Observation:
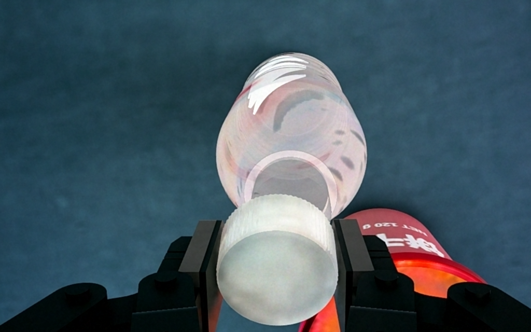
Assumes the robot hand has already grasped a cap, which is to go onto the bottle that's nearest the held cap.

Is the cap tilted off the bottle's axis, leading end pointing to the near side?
Yes
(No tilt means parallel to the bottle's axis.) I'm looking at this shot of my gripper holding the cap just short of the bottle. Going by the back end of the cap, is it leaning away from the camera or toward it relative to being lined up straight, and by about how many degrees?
Away from the camera, 11°
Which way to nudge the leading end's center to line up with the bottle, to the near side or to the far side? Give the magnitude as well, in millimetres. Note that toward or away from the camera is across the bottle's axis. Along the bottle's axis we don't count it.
Near side, 3 mm
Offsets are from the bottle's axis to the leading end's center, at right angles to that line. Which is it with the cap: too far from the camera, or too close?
Too far from the camera, 3 mm.
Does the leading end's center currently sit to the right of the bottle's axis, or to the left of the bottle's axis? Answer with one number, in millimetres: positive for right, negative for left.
-3
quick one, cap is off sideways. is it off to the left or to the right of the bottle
to the left
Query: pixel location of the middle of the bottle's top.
(290, 196)
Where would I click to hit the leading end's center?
(277, 242)
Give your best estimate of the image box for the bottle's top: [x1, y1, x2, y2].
[244, 151, 337, 239]
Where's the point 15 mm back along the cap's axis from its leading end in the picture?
(277, 274)
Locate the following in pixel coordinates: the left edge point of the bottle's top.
(243, 194)
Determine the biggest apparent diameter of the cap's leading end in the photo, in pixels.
114 px
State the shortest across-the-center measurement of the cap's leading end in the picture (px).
94 px
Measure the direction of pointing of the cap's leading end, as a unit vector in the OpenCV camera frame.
[0.03, -0.45, 0.89]
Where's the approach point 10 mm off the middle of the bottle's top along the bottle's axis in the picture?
(290, 206)
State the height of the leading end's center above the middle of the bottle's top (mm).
34 mm
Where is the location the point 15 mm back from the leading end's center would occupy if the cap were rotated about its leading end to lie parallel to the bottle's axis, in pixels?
(276, 265)
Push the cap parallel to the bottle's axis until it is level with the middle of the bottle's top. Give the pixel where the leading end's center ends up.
(280, 203)
